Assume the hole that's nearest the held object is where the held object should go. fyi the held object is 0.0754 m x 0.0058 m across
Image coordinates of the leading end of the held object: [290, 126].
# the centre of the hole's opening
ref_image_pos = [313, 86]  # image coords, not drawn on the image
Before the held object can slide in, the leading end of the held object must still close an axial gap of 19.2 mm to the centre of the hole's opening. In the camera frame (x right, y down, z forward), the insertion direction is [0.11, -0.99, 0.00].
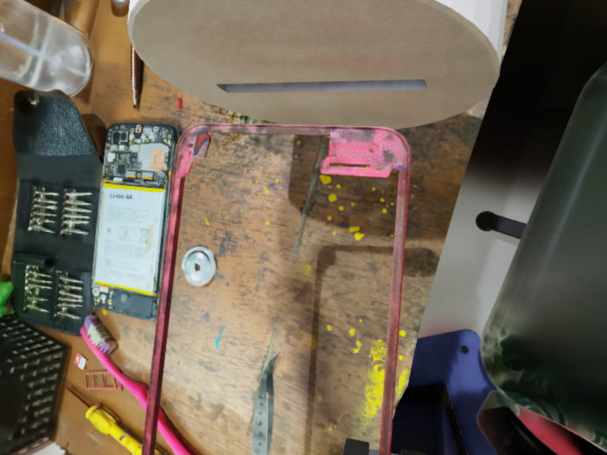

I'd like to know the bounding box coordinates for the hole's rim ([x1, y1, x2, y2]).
[214, 79, 426, 92]
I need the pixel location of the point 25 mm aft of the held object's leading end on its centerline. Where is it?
[282, 204]
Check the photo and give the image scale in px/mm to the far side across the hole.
1.0
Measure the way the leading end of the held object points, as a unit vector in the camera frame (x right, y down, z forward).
[0.09, -0.99, 0.06]
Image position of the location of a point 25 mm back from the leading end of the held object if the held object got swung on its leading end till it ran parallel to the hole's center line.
[281, 204]
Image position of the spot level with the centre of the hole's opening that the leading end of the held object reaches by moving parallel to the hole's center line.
[296, 65]
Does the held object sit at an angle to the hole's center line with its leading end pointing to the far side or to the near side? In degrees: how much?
4° to the far side
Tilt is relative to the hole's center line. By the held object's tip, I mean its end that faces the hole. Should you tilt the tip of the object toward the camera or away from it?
toward
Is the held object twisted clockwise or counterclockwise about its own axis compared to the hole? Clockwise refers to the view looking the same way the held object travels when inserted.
Clockwise
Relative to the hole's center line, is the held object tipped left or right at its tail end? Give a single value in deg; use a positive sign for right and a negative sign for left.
1
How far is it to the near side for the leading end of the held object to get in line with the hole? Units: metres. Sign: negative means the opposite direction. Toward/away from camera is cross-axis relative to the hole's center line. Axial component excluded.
-0.016
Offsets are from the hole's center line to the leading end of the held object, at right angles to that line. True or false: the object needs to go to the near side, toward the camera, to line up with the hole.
False
